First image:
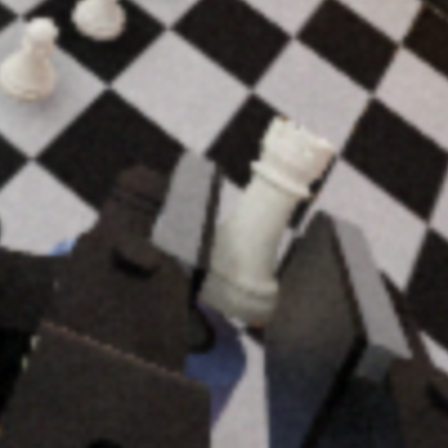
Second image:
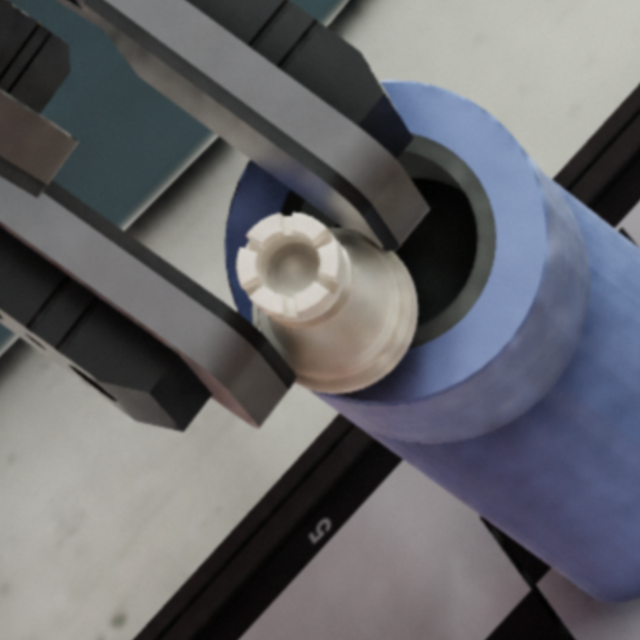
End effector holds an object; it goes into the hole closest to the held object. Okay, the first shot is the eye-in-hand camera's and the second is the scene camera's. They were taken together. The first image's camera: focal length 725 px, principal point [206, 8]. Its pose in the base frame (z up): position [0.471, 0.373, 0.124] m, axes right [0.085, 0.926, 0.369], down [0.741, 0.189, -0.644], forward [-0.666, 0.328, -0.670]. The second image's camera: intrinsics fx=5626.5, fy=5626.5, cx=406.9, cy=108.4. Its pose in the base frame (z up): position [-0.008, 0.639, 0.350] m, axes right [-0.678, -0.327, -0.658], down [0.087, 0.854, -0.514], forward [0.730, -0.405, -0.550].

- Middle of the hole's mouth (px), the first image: [150, 302]
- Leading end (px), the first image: [220, 293]
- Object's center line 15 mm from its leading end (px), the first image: [264, 209]
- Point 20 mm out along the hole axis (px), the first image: [213, 189]
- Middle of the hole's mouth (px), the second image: [385, 241]
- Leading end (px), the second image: [337, 313]
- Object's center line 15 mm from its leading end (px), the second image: [312, 287]
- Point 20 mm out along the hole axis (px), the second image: [351, 209]
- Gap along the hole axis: 5.9 mm
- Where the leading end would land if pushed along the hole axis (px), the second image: [347, 321]
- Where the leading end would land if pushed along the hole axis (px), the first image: [202, 325]

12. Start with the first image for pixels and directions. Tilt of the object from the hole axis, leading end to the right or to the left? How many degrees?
Right, 1.3°

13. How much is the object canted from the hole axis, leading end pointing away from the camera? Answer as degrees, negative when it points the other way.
+0.5

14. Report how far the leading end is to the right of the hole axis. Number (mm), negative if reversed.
+8.8

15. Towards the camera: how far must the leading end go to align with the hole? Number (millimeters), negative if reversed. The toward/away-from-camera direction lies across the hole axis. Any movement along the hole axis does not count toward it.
+3.4

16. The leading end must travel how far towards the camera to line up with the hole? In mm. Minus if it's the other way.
+3.4

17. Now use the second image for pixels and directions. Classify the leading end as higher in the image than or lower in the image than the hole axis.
Lower

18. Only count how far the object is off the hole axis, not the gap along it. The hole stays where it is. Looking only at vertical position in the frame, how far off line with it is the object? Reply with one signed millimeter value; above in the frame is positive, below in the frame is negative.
-8.5 mm
